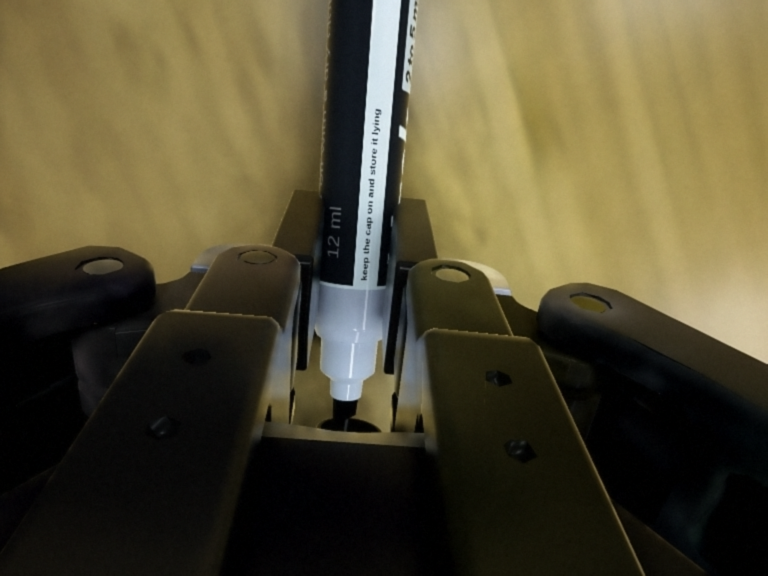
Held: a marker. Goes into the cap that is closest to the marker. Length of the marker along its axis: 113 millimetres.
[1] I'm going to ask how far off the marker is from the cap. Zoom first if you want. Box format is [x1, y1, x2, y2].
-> [220, 230, 440, 450]
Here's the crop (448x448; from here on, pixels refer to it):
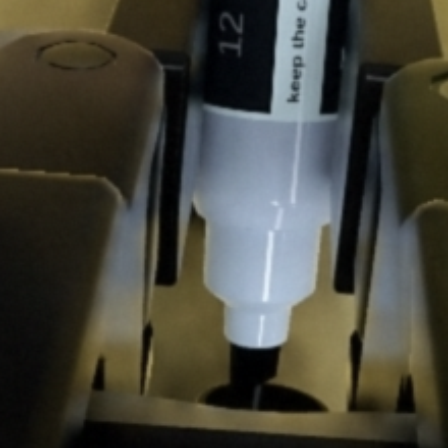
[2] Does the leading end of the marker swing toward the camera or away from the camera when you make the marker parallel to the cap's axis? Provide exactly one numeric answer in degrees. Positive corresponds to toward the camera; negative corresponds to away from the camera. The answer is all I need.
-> +1
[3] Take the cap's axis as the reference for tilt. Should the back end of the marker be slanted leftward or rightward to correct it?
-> It should be slanted rightward.
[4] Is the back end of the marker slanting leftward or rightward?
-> It slants leftward.
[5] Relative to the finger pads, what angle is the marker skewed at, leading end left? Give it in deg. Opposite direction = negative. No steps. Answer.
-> -1
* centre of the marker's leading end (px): (243, 395)
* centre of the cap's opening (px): (264, 407)
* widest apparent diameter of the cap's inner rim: 118 px
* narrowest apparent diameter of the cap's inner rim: 49 px
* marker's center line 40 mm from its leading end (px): (269, 32)
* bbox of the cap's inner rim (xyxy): [205, 383, 322, 434]
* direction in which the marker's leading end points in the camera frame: [-0.08, 0.98, 0.17]
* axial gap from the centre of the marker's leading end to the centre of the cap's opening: 1 mm
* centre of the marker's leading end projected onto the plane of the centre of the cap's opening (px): (242, 404)
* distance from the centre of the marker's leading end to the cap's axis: 2 mm
